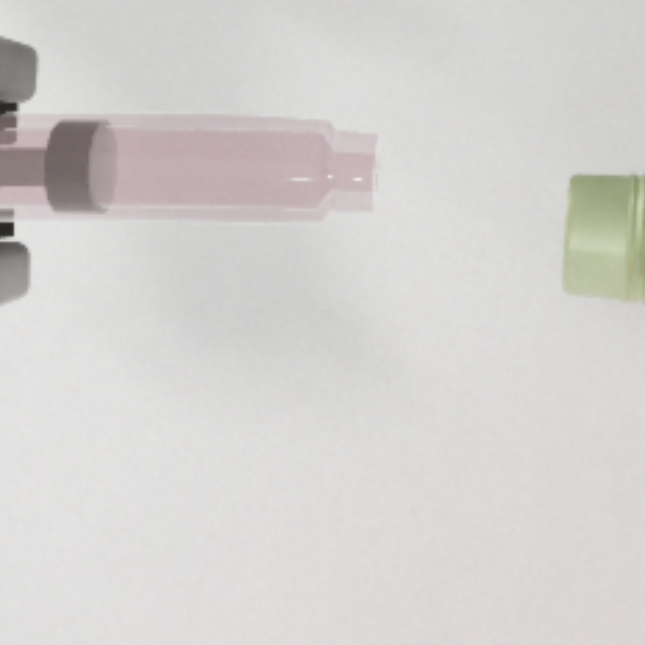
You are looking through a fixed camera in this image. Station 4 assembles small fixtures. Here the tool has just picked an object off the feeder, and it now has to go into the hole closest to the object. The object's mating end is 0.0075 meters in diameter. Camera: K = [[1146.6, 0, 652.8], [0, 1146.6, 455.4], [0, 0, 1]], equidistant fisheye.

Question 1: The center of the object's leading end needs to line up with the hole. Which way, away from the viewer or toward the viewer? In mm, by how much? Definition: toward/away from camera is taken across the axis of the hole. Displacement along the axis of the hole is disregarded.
Can't tell exactly from this view: somewhere between 8 mm toward and 14 mm away. I'd look again from closer, or from another side.

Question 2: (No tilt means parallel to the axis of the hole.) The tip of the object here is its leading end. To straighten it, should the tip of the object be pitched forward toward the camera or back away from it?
The tip should be pitched forward toward the camera.

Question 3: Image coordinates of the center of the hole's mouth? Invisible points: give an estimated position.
(566, 234)

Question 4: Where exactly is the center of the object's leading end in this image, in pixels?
(377, 173)

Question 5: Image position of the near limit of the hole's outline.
(564, 235)

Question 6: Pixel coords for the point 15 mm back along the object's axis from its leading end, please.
(166, 167)

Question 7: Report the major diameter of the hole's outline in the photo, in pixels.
104

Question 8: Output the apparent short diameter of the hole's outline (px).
3

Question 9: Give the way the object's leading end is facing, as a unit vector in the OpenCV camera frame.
[0.99, 0.04, 0.16]

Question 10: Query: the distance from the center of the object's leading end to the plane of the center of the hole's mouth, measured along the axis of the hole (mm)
13

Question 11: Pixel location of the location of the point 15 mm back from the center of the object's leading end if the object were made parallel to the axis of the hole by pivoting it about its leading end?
(173, 168)

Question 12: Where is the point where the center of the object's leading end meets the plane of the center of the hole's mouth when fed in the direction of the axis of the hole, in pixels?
(569, 183)
